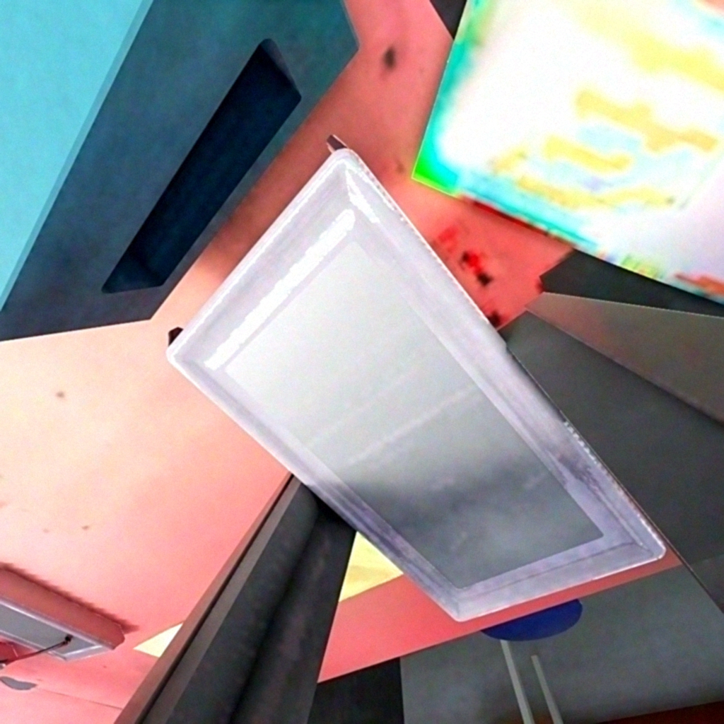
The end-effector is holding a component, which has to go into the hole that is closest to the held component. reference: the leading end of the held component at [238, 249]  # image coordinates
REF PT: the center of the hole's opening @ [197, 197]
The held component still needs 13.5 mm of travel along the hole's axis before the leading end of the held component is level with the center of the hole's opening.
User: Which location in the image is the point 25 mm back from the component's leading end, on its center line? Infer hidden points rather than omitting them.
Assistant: [321, 337]
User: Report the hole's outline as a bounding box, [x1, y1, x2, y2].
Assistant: [101, 44, 301, 291]
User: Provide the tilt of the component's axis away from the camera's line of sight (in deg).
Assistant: 73.6
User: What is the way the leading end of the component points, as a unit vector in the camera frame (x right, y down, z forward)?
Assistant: [-0.67, -0.72, -0.20]
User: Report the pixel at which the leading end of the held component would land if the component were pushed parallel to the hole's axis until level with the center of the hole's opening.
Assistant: [195, 197]
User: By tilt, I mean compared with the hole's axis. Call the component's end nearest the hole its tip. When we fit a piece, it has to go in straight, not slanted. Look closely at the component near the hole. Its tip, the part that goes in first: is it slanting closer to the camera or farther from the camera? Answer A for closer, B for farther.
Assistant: A
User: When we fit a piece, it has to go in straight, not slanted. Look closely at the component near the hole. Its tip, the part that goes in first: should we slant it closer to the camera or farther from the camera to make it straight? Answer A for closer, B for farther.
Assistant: B
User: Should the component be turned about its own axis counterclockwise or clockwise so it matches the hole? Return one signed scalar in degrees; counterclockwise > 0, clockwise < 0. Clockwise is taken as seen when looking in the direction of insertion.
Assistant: -0.6
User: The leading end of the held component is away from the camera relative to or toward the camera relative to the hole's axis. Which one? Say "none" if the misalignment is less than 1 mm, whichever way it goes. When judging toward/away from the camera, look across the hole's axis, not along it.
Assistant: none
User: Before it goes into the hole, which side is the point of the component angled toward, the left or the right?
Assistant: It's angled toward the left.
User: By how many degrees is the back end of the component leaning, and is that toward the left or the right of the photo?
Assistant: 4.2°, toward the right.
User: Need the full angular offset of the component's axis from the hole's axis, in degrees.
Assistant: 10.1
